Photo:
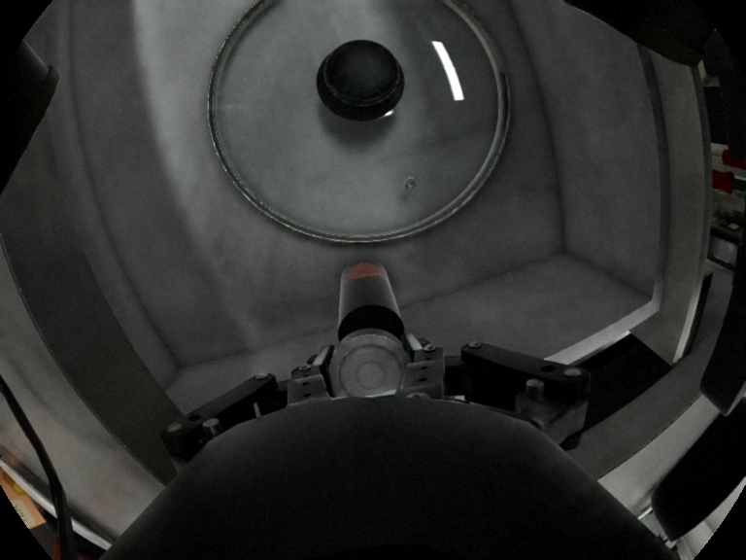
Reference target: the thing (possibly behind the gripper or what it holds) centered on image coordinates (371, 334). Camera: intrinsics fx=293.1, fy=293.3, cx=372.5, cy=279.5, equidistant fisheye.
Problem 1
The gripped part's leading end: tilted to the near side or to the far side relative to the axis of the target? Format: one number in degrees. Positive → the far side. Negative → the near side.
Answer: +19
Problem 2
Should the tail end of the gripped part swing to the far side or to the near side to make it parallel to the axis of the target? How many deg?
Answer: far side, 19 deg
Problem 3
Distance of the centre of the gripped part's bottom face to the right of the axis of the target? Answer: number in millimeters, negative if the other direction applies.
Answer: -2.7
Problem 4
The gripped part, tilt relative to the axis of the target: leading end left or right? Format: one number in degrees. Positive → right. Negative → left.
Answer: +1
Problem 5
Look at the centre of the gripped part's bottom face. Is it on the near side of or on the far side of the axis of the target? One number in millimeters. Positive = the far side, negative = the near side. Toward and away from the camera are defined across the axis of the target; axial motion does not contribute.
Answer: +0.1
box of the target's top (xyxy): [337, 304, 404, 360]
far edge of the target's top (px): (374, 360)
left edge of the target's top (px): (337, 338)
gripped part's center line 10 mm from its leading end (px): (370, 373)
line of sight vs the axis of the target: 33 deg
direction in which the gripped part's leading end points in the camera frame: [-0.02, -0.07, 1.00]
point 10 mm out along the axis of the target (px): (372, 344)
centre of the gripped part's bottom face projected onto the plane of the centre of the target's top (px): (366, 335)
